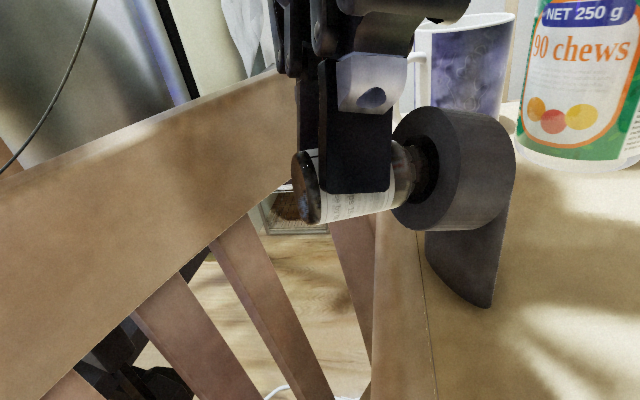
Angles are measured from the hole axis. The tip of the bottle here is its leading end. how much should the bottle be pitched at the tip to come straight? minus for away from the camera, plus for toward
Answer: -4°

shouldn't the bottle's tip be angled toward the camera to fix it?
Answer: no

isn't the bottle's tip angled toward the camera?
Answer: yes

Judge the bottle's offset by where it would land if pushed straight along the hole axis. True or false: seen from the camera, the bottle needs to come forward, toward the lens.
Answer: False

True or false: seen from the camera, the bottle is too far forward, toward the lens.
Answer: True

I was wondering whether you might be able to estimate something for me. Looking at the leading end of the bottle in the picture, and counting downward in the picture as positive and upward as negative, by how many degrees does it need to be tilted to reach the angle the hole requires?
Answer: +12°

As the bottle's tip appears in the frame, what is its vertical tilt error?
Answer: Tip tilted up
